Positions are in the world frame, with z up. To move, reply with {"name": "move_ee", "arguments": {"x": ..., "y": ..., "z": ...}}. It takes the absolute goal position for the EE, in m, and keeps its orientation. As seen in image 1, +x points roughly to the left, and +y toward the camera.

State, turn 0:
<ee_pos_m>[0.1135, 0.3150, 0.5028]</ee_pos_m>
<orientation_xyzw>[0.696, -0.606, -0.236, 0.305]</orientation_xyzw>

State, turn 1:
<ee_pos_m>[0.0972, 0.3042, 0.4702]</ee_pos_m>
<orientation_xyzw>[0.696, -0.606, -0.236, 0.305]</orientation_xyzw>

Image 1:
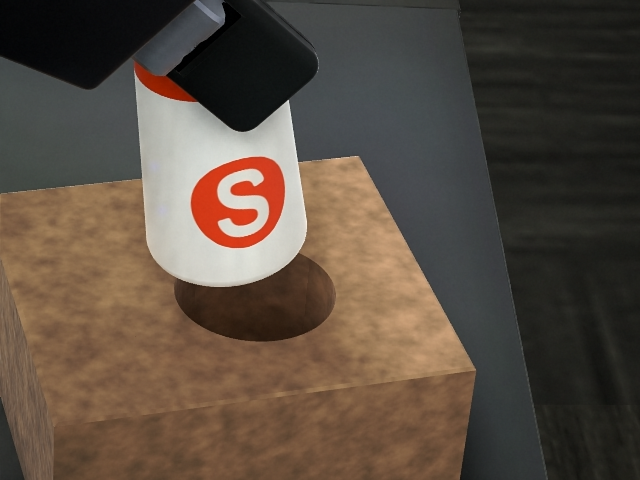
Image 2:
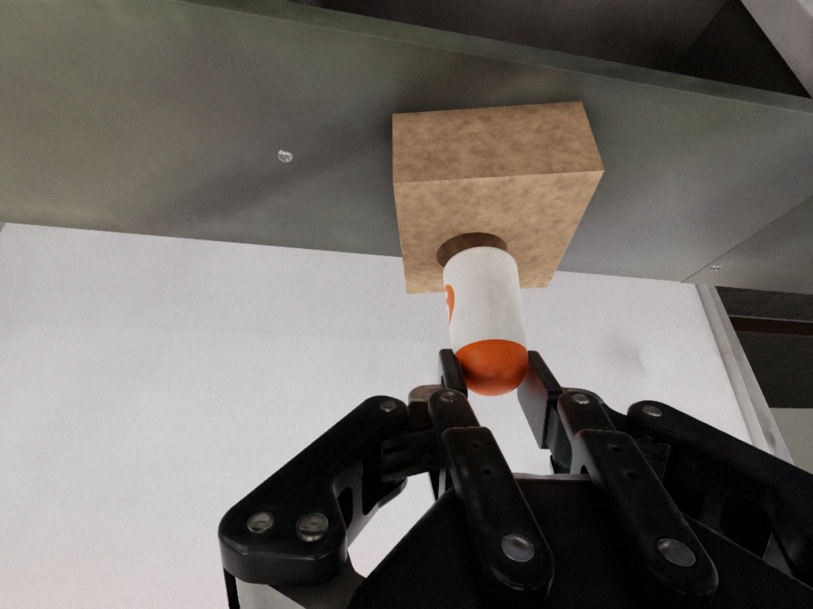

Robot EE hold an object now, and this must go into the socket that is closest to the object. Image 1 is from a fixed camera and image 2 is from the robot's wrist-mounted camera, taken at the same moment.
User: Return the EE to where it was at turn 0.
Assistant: {"name": "move_ee", "arguments": {"x": 0.1135, "y": 0.3150, "z": 0.5028}}
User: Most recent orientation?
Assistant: [0.696, -0.606, -0.236, 0.305]
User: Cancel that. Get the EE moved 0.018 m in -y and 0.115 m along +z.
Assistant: {"name": "move_ee", "arguments": {"x": 0.0972, "y": 0.2862, "z": 0.5852}}
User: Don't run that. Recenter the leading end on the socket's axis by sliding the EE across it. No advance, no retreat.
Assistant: {"name": "move_ee", "arguments": {"x": 0.0907, "y": 0.3047, "z": 0.4702}}
